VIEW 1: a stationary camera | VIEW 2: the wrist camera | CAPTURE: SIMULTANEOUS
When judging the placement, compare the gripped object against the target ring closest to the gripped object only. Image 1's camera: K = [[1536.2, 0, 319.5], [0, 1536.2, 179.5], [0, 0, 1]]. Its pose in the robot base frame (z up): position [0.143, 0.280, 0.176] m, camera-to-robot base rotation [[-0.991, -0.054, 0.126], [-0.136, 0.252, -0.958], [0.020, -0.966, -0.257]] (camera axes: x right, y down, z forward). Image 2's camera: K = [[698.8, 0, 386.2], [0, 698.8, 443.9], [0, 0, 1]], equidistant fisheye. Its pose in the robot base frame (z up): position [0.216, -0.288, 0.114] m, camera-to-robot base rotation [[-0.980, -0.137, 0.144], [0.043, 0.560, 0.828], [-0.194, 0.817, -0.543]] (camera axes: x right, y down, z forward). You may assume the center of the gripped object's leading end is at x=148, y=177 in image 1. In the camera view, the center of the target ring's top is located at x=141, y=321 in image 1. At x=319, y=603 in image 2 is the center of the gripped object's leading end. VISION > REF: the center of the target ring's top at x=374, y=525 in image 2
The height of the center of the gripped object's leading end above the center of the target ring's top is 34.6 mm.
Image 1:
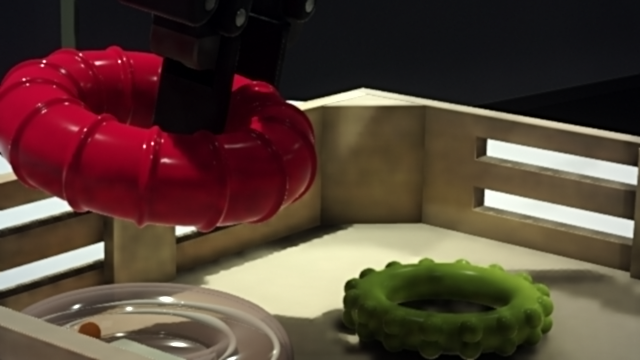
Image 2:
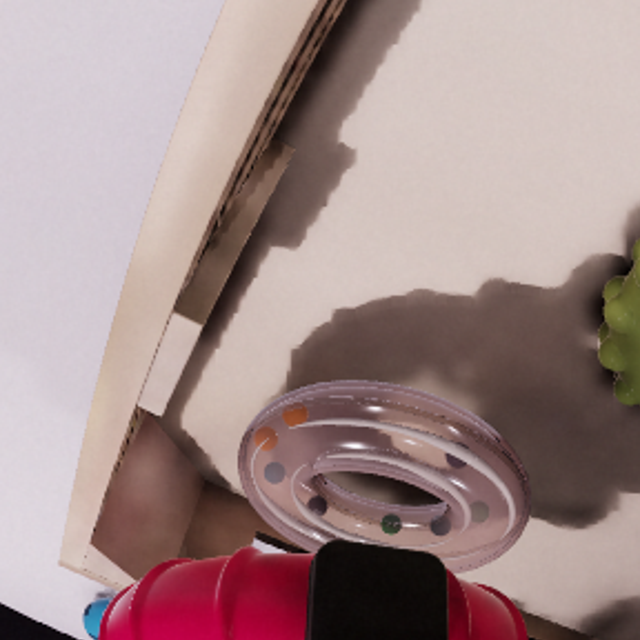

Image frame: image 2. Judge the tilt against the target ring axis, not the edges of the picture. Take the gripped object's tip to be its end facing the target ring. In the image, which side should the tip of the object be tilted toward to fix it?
Right
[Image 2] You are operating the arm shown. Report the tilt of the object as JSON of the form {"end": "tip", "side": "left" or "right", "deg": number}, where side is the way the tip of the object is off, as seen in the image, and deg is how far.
{"end": "tip", "side": "left", "deg": 11}
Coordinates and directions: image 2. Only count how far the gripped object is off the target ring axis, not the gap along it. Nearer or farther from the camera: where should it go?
farther
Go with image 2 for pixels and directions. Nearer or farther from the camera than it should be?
nearer
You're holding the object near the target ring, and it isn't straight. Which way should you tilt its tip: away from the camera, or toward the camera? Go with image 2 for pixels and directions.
away
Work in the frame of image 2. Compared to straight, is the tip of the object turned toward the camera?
Yes
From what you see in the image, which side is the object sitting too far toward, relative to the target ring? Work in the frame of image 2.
The left
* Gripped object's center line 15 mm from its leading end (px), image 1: x=156, y=129
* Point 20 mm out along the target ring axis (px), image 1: x=140, y=252
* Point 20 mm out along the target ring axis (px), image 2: x=358, y=590
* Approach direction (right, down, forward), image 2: [0.19, -0.82, 0.54]
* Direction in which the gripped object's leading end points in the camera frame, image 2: [0.01, -0.87, 0.49]
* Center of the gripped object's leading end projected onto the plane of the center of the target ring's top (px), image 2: x=352, y=475
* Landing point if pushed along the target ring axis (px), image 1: x=149, y=290
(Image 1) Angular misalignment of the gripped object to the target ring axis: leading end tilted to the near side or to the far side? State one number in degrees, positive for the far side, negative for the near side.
7
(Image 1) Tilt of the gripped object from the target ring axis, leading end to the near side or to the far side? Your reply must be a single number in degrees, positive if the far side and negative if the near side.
7
